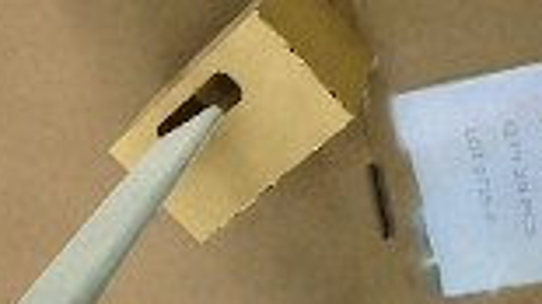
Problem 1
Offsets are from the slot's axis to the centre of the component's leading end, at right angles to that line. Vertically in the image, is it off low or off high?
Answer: Low
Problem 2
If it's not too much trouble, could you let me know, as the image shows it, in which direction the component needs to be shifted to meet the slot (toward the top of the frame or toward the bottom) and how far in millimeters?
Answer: Toward the top of the frame, 3 mm
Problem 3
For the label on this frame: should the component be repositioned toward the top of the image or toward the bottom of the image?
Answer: Top
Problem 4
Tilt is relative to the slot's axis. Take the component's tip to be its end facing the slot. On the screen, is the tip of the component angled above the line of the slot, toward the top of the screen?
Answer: No
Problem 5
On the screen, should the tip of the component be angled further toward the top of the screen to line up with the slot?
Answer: Yes
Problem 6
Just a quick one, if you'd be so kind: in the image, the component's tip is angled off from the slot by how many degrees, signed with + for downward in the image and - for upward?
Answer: +7°
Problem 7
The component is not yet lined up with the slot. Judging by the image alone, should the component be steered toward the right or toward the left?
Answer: Toward the right
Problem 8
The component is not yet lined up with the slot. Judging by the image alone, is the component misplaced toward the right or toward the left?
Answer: Toward the left
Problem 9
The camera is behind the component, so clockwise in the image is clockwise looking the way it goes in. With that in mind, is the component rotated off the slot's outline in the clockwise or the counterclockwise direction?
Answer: It's rotated off in the clockwise direction.
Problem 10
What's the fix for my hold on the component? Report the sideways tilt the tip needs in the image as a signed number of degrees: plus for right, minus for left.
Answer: 4°
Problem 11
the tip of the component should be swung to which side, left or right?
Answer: right
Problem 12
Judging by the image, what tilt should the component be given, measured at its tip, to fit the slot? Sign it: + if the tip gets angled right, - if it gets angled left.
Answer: 4°
